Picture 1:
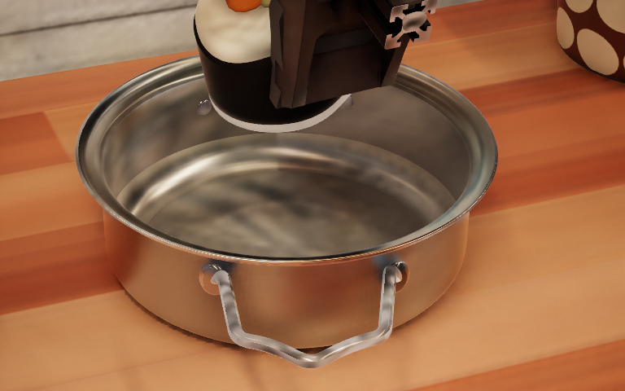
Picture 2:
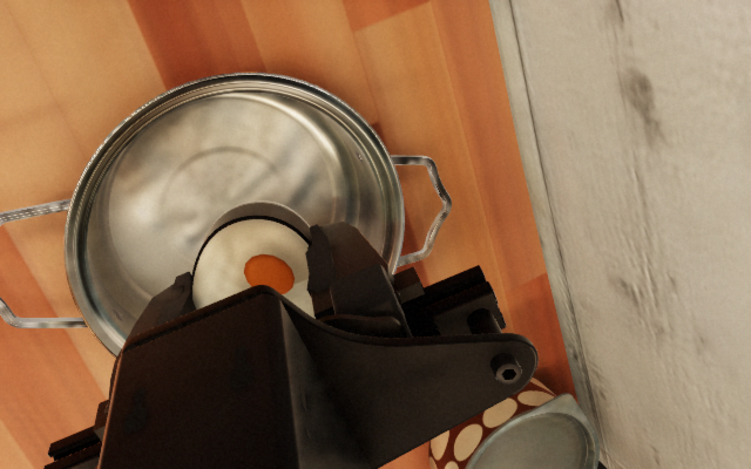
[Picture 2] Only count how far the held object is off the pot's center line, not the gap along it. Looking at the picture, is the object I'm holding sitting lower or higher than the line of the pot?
lower

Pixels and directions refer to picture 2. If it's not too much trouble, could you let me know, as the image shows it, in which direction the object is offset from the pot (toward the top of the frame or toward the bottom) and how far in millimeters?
Toward the bottom of the frame, 1 mm

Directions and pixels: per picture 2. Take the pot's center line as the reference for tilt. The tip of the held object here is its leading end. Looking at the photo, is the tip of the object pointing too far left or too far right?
It's pointing too far right.

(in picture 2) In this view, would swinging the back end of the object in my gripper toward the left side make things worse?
Yes

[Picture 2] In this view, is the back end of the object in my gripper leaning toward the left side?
Yes

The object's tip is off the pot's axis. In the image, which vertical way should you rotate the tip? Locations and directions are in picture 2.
Up

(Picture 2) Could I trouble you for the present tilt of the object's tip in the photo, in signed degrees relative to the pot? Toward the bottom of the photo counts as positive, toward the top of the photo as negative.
+9°

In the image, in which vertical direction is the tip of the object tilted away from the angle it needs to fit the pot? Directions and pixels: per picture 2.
Down

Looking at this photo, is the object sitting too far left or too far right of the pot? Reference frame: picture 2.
It's sitting too far right.

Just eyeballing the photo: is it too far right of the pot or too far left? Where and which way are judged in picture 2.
It's too far right.

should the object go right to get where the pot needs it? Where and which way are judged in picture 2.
no
